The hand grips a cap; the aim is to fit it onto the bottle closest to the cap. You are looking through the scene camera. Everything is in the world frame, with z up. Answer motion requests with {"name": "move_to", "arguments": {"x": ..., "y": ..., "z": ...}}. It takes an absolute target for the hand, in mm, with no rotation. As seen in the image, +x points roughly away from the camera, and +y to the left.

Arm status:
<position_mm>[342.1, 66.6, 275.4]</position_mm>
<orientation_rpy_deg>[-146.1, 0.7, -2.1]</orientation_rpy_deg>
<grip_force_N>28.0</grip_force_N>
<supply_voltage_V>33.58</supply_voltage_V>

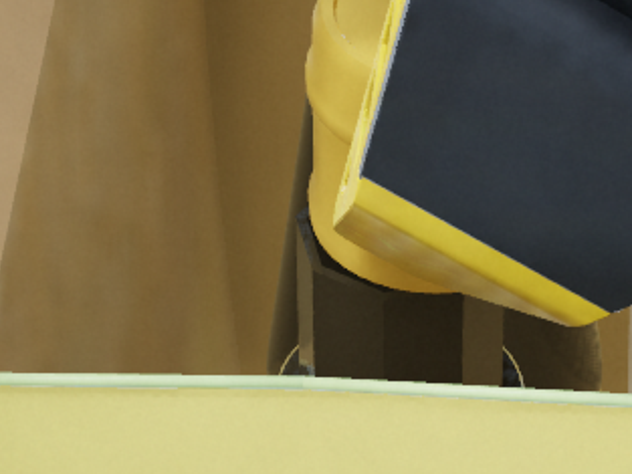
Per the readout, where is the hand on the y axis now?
66.6
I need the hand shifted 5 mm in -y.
{"name": "move_to", "arguments": {"x": 342.1, "y": 61.6, "z": 275.4}}
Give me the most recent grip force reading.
28.0 N
